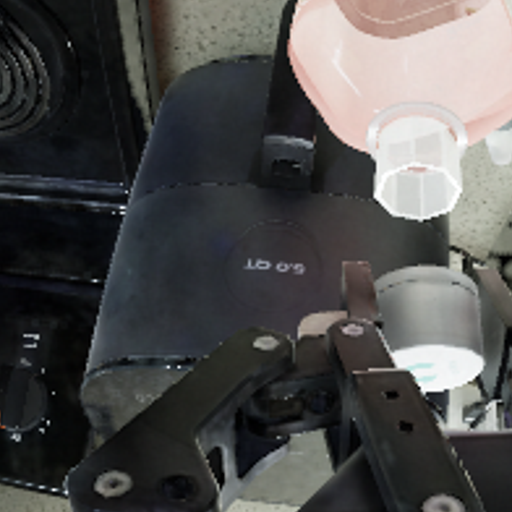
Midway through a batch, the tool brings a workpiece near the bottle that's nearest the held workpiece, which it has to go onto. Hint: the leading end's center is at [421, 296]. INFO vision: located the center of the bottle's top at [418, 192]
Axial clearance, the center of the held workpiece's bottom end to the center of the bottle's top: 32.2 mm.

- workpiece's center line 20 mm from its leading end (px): [427, 361]
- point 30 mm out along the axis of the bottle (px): [419, 275]
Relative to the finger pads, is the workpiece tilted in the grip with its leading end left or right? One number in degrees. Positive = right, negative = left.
0
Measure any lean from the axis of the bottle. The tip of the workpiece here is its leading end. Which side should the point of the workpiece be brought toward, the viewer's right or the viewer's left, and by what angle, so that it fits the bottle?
The viewer's right, 4°
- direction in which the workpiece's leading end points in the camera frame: [0.01, -0.85, 0.52]
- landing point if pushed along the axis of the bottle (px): [420, 207]
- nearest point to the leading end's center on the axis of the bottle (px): [419, 282]
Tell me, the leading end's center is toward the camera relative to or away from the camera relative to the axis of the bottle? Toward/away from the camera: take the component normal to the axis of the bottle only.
away
